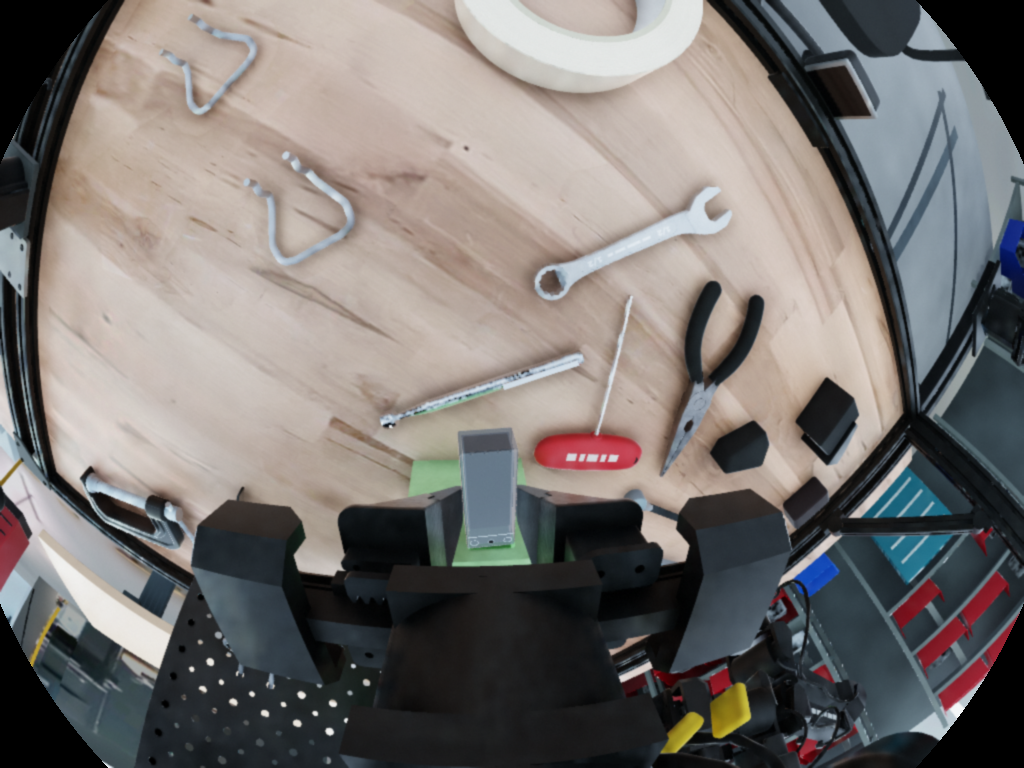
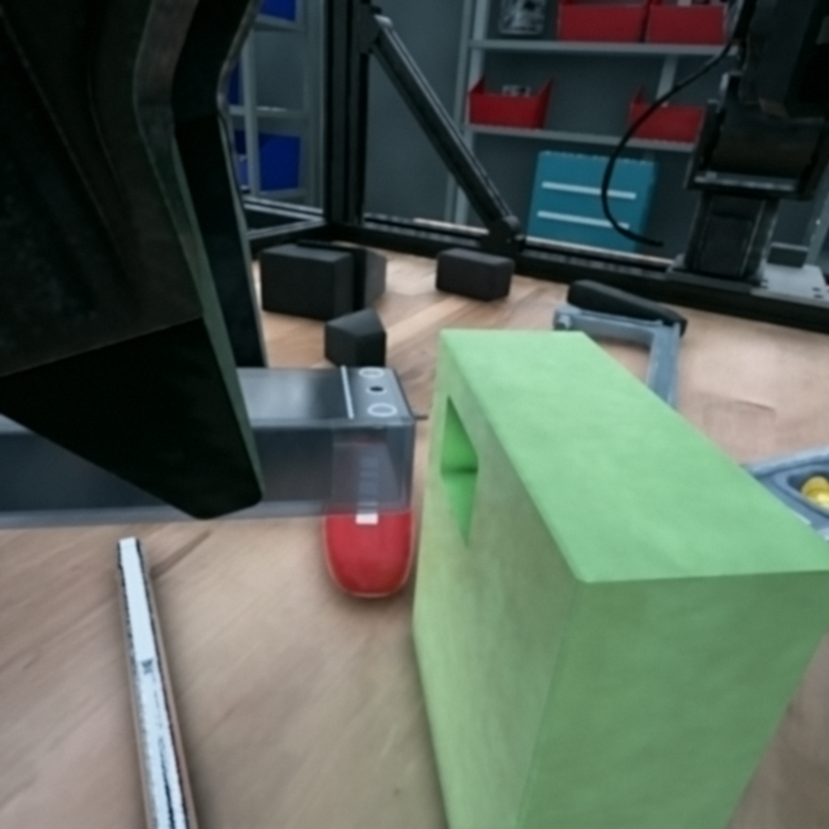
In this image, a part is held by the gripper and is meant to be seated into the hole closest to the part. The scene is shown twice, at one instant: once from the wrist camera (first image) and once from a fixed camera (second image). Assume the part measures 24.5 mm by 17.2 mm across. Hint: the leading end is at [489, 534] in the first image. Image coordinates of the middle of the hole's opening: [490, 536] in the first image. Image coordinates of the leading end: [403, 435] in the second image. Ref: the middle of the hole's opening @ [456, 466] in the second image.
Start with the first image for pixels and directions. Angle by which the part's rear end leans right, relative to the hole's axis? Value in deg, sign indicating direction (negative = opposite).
-1
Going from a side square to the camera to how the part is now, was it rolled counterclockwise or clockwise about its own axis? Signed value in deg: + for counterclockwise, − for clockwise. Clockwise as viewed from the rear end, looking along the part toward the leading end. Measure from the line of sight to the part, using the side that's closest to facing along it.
6
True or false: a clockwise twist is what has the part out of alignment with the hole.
False
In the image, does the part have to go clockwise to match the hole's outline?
Yes.
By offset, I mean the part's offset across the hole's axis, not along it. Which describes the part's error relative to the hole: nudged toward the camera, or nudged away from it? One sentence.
It's nudged toward the camera.
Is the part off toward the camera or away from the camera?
toward the camera
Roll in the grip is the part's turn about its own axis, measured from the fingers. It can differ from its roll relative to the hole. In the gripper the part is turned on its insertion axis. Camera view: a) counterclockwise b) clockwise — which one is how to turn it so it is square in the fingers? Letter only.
b
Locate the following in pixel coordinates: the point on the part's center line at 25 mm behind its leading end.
[488, 503]
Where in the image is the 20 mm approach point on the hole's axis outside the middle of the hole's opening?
[490, 512]
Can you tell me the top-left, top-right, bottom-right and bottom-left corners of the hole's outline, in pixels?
[467, 524], [511, 522], [515, 547], [468, 549]
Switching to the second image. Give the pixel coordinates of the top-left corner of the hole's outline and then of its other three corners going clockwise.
[447, 391], [479, 459], [466, 552], [439, 471]
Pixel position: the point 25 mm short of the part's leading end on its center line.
[255, 438]
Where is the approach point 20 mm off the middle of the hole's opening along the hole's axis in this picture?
[347, 468]
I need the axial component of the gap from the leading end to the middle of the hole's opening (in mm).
10.5
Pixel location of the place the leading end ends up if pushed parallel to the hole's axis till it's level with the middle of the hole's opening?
[462, 434]
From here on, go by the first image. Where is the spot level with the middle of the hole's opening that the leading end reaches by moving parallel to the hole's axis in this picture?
[489, 546]
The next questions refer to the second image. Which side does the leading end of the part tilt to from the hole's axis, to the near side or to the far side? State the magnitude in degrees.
0°
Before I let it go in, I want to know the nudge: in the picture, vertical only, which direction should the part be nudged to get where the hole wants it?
Down
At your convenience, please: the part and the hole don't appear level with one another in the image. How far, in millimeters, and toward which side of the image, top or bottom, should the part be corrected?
Toward the bottom, 5.7 mm
